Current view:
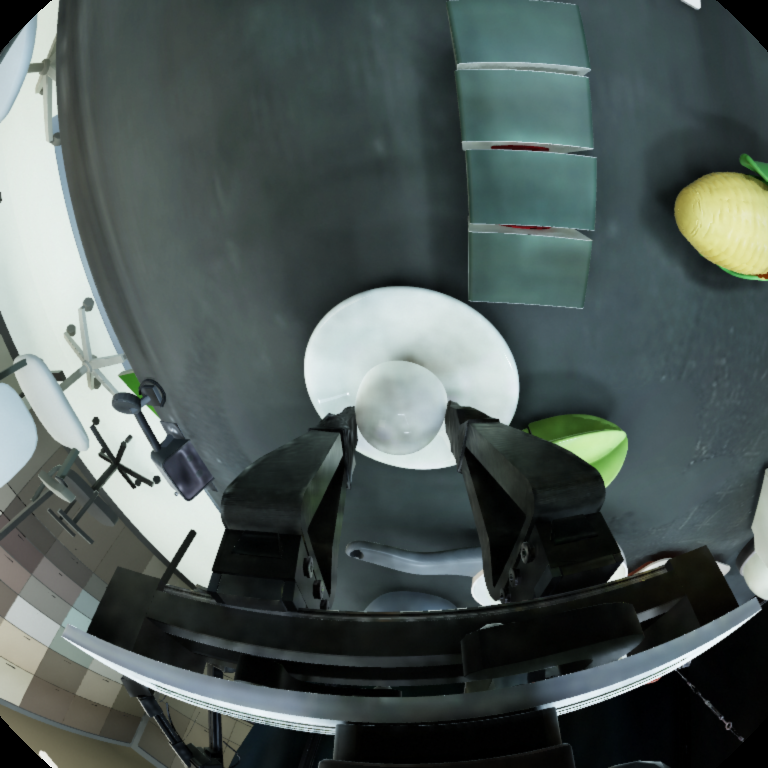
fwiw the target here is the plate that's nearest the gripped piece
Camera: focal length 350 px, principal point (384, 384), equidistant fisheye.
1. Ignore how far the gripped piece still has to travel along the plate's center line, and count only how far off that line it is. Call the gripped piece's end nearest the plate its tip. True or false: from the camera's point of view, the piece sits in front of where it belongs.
True

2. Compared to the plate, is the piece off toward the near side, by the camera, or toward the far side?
Toward the near side, 3.5 mm.

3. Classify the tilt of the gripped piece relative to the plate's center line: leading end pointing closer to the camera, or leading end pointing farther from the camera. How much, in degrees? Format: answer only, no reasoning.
Closer, 0.3 degrees

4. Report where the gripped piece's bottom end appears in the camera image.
(403, 398)

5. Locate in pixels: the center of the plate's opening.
(405, 394)

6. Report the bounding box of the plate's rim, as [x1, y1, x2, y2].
[312, 302, 505, 463]

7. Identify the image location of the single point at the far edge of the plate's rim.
(386, 458)

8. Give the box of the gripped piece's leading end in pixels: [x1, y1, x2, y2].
[360, 359, 447, 431]

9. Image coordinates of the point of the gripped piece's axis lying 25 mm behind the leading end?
(390, 437)

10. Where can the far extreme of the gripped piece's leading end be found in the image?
(394, 428)

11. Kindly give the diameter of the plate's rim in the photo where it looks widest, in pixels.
196 px

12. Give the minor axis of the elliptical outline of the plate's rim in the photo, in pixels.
157 px

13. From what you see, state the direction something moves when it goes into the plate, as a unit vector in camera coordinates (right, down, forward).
[0.22, -0.56, 0.80]

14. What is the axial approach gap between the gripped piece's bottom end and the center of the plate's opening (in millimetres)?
7.5 mm

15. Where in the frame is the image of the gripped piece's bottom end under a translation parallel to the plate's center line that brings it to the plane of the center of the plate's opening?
(406, 388)

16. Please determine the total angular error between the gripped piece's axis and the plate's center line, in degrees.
0.5 degrees
